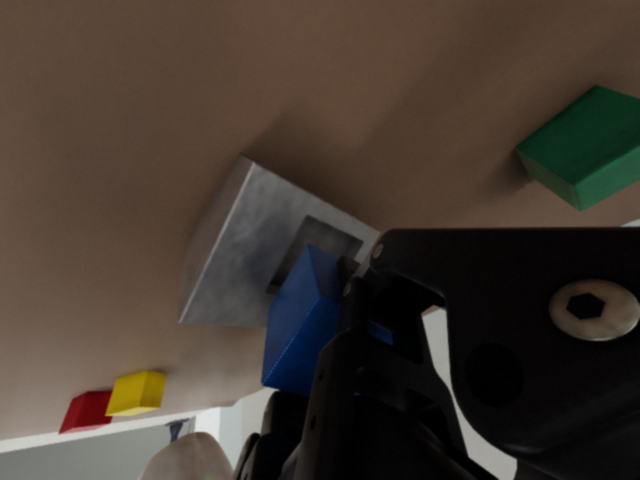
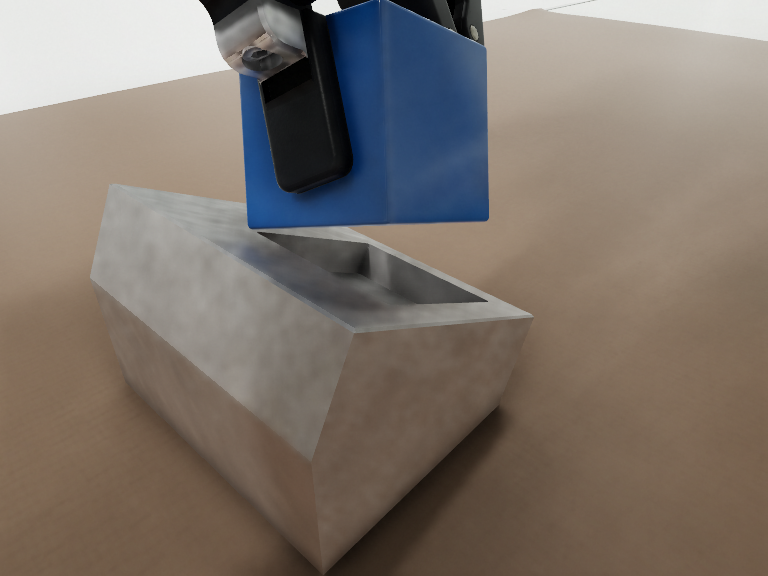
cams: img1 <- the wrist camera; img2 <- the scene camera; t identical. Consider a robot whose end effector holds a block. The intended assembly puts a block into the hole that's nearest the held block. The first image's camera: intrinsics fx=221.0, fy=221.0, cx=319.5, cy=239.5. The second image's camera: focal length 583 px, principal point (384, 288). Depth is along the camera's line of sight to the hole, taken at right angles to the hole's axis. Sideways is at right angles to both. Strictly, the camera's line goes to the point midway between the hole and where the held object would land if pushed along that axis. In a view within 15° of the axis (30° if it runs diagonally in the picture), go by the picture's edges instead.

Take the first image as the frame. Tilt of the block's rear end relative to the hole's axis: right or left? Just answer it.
left
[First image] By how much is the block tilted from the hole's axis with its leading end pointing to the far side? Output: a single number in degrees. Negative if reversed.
17
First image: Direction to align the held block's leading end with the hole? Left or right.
right
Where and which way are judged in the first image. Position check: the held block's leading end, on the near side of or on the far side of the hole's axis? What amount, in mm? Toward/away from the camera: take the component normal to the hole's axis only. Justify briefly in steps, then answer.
The first image: leading end at (322, 291), hole at (318, 265)
The second image: leading end at (371, 225), hole at (376, 267)
Let g be the gap along the axis, d the offset away from the first image's camera, and s the offset to the right in the first image
s ≈ -9.4 mm
In the first image it looks 13.3 mm out along the axis: 0.69 g + 0.72 d + 0.03 s = 13.3
In the second image it looks 10.7 mm out along the axis: 0.98 g - 0.18 d + 0.1 s = 10.7
Solving: g = 13.0 mm, d = 6.4 mm
Answer: far side, 6.4 mm
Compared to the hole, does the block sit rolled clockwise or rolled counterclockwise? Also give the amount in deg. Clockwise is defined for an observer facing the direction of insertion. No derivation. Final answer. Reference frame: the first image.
counterclockwise, 1°
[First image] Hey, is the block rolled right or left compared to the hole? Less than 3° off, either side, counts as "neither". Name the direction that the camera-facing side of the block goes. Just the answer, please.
neither
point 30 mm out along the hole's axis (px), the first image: (345, 292)
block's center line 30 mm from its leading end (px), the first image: (331, 327)
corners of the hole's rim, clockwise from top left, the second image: (254, 231), (368, 243), (490, 301), (389, 305)
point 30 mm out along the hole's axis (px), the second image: (408, 172)
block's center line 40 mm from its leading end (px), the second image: (366, 79)
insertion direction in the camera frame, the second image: [-0.31, 0.92, 0.23]
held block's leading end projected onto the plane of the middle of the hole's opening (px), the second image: (357, 269)
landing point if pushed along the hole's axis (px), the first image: (312, 280)
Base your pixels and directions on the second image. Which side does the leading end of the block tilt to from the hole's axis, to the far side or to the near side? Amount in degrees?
near side, 8°
